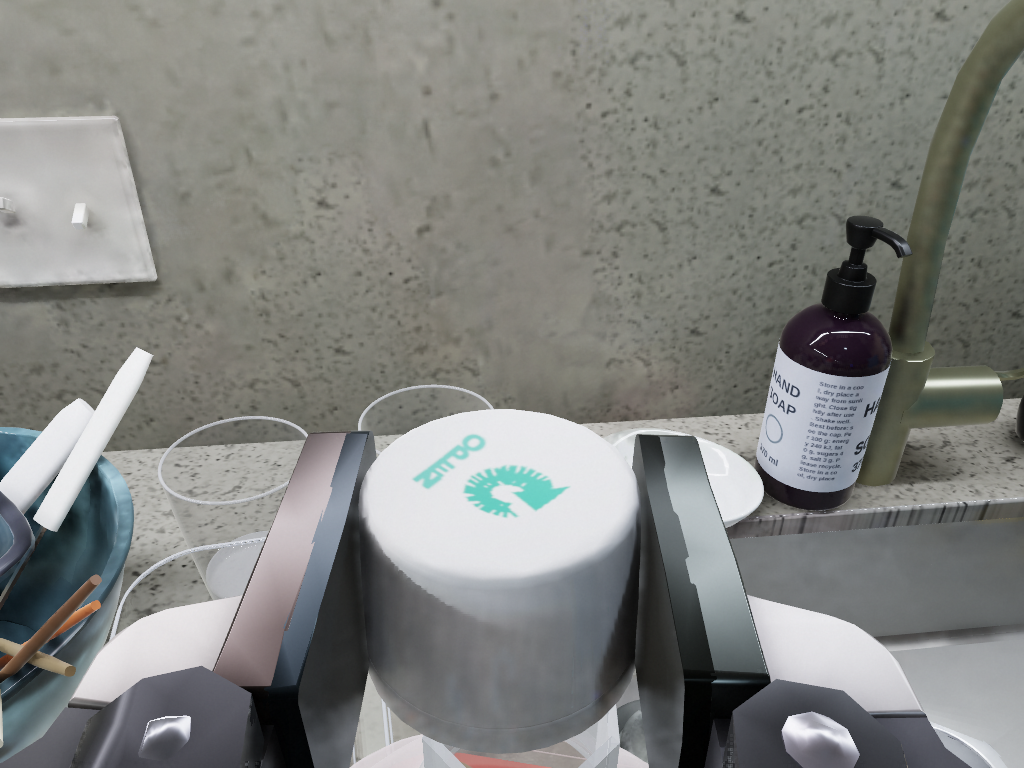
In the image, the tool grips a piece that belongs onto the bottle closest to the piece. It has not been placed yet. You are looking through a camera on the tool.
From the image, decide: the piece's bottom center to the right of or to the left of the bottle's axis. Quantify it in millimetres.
left, 2.6 mm
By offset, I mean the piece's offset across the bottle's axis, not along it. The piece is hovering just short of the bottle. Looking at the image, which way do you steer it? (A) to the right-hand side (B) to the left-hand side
A
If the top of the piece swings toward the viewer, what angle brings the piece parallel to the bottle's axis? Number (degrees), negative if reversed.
0
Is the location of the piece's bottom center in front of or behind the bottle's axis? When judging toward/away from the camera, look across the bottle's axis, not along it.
in front
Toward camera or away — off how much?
2.1 mm toward the camera.
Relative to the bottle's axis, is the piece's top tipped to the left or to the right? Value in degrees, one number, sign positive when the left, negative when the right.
1
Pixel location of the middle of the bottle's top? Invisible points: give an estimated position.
(521, 706)
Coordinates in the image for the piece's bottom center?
(501, 633)
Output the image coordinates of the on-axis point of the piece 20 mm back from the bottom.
(499, 504)
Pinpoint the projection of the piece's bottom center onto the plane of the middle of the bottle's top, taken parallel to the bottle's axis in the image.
(501, 719)
